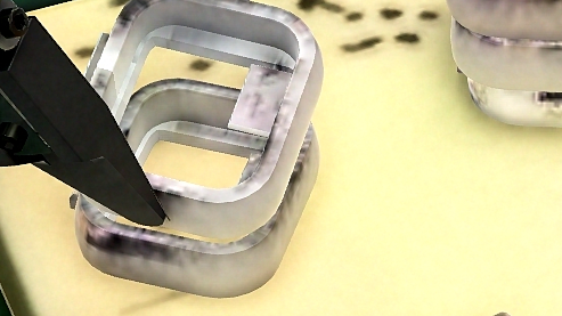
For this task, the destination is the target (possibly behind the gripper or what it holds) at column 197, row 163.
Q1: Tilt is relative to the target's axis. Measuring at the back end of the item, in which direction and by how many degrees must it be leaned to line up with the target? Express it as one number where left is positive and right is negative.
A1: -2°
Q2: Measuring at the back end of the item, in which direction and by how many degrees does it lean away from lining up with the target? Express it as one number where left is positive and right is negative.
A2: +2°
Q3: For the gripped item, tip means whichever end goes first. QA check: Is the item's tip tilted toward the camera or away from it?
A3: The tip is tilted 13° away from the camera.
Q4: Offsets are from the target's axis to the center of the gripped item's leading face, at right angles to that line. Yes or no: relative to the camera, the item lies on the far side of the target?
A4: No
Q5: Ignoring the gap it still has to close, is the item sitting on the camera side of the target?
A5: Yes
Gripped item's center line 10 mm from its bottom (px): (195, 95)
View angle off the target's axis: 46°
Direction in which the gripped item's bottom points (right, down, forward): [0.01, 0.56, 0.83]
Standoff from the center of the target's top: 18 mm
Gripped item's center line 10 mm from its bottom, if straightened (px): (196, 86)
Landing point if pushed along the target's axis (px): (201, 187)
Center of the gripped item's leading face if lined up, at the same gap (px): (194, 100)
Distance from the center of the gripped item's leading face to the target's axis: 7 mm
